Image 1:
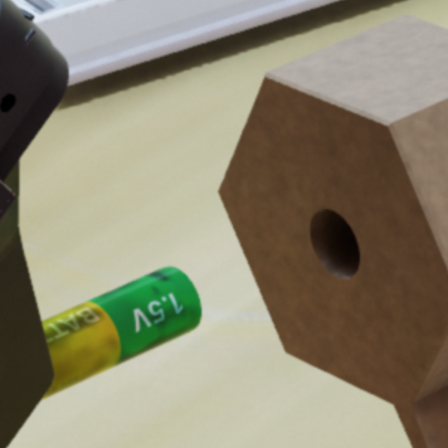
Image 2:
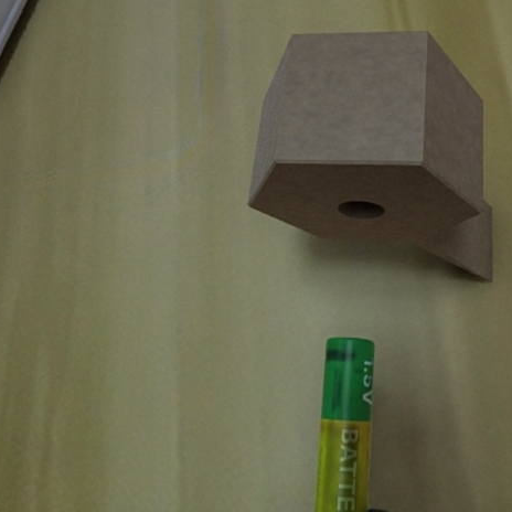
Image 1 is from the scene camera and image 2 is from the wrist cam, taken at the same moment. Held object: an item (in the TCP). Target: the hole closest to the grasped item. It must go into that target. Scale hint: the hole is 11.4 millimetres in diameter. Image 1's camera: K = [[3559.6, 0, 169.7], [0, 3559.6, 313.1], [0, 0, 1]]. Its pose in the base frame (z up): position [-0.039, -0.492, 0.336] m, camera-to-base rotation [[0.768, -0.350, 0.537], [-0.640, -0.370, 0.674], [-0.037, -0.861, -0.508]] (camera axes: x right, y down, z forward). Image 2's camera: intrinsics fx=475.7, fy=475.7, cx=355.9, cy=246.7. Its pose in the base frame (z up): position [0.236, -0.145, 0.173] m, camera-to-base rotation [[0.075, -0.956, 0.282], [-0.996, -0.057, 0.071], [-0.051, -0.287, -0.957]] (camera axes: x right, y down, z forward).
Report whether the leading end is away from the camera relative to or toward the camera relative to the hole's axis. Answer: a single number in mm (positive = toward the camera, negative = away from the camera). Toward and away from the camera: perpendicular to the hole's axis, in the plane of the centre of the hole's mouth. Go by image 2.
2.9
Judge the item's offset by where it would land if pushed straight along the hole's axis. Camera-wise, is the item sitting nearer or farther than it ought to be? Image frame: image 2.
nearer
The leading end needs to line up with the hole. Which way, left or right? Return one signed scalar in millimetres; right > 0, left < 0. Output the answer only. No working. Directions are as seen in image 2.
0.1
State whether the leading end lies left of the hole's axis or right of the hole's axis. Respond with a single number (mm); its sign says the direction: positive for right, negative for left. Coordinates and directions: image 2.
-0.1
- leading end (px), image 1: (180, 297)
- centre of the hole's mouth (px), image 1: (334, 243)
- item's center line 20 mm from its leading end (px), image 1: (76, 344)
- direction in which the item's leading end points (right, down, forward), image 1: [0.75, -0.34, 0.56]
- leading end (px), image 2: (350, 339)
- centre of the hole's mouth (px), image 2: (361, 210)
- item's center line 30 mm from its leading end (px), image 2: (341, 495)
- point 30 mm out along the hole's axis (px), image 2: (351, 337)
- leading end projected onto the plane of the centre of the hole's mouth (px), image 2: (361, 205)
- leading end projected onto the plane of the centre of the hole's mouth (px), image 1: (335, 227)
